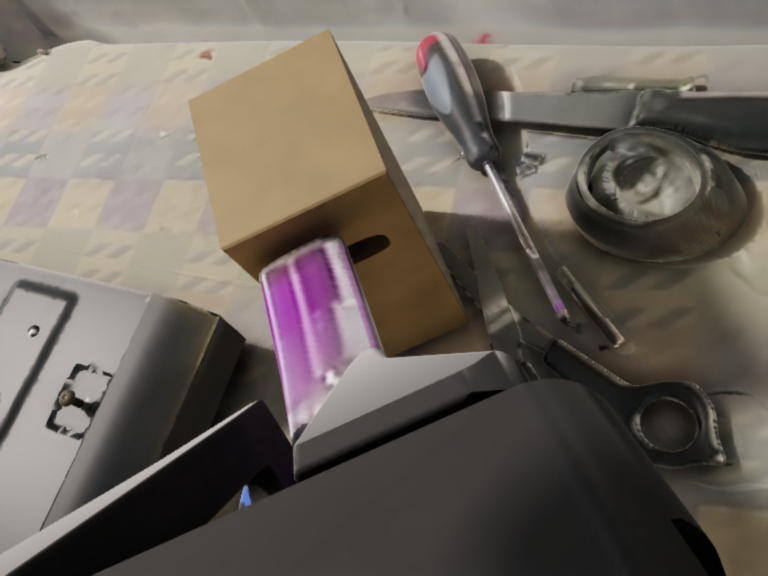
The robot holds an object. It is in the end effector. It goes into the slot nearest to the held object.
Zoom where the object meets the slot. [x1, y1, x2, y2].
[140, 150, 430, 440]
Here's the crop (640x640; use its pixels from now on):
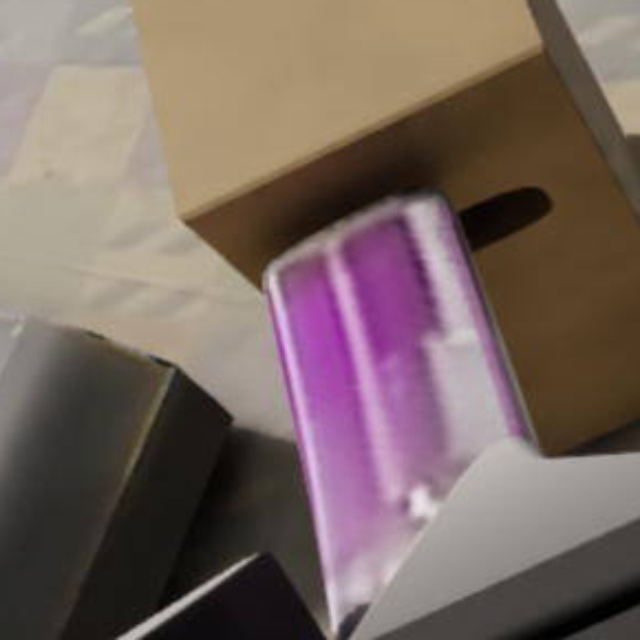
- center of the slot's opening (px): (454, 238)
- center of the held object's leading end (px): (354, 237)
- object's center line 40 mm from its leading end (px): (424, 518)
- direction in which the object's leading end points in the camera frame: [-0.25, -0.69, 0.68]
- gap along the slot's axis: 4 mm
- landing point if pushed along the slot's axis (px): (347, 212)

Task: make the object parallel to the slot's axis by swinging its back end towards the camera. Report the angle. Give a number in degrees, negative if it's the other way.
-12.7

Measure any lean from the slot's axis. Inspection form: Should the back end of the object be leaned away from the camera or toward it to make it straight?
The back end should be leaned 12.7° away from the camera.

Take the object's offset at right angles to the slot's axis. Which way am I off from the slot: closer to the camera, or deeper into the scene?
Closer to the camera.

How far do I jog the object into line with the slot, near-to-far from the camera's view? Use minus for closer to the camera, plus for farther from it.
+11 mm

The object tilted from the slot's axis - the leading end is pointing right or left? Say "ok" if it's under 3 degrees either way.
ok
